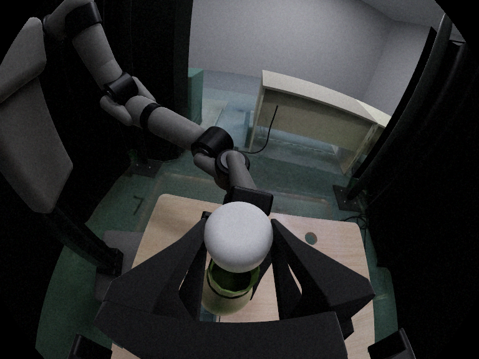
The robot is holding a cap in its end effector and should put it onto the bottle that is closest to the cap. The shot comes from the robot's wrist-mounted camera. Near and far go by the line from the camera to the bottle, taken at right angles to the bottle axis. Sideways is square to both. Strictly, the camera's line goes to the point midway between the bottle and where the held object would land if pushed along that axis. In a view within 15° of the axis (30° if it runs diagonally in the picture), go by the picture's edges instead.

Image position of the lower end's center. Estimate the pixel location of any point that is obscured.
(238, 243)

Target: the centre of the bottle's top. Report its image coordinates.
(234, 268)

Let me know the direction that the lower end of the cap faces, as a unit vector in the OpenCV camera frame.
[-0.02, 0.61, 0.79]

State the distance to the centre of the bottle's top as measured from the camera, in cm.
13.5 cm

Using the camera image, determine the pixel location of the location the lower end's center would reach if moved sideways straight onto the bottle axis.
(236, 265)

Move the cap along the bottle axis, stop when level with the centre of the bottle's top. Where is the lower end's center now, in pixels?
(236, 247)

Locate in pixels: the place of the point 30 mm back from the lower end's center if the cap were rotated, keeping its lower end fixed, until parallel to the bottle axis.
(245, 223)

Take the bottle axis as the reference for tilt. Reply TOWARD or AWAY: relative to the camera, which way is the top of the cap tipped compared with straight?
TOWARD

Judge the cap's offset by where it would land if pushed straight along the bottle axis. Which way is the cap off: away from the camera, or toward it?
away

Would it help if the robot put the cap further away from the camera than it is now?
No

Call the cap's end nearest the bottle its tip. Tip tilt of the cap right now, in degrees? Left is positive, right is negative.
-5°

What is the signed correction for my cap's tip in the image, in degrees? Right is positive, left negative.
-5°
